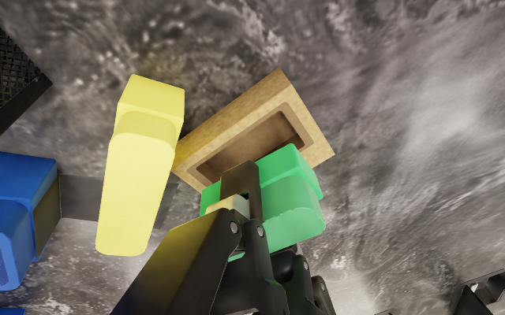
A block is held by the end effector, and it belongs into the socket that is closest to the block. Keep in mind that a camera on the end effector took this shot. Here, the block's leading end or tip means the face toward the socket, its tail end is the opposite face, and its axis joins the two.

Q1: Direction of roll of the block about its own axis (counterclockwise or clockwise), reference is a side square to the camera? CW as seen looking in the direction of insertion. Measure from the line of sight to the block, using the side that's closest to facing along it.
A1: Counterclockwise
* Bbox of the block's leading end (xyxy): [200, 142, 316, 213]
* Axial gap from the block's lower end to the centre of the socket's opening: 20 mm
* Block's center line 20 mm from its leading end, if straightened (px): (265, 207)
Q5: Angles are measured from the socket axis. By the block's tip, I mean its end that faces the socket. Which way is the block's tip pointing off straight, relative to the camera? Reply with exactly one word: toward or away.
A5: toward
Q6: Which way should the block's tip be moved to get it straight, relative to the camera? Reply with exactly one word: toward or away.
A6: away
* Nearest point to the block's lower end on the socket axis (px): (257, 177)
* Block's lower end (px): (257, 182)
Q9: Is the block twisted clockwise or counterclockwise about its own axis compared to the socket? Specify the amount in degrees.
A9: 0 deg
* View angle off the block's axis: 49 deg
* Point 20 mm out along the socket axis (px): (257, 176)
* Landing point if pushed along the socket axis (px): (251, 161)
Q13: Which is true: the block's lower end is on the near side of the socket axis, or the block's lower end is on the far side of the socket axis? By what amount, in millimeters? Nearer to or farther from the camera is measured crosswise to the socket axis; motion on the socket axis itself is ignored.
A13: 4 mm to the far side
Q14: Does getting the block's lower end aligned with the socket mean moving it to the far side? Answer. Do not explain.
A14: No
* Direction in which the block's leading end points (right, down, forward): [-0.08, -0.68, 0.73]
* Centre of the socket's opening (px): (251, 156)
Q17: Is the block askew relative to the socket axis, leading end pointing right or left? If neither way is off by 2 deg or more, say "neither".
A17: Right
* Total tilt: 8 deg
